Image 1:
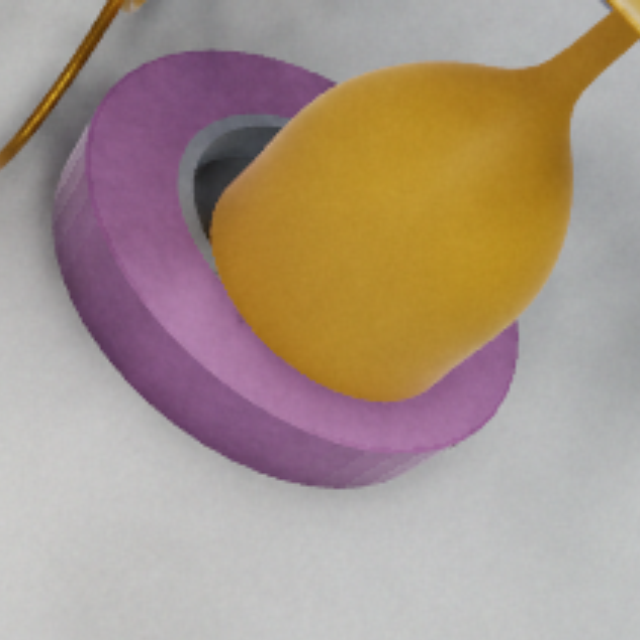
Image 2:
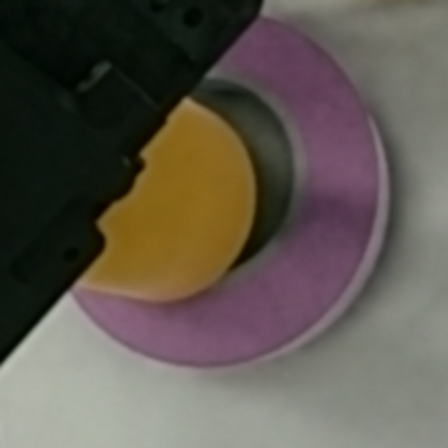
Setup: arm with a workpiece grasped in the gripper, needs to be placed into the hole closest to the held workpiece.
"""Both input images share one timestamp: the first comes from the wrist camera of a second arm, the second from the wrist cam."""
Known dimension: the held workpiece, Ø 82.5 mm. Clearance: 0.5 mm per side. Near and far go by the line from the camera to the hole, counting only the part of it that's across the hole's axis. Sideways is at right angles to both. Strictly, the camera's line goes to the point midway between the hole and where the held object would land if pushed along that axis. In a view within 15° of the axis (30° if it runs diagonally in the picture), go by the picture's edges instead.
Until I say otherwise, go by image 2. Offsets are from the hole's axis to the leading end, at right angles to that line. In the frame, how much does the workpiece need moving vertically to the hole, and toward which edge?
15 mm, toward the top edge
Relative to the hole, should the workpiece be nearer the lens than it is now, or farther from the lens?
Nearer
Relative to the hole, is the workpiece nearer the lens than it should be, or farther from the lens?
Farther
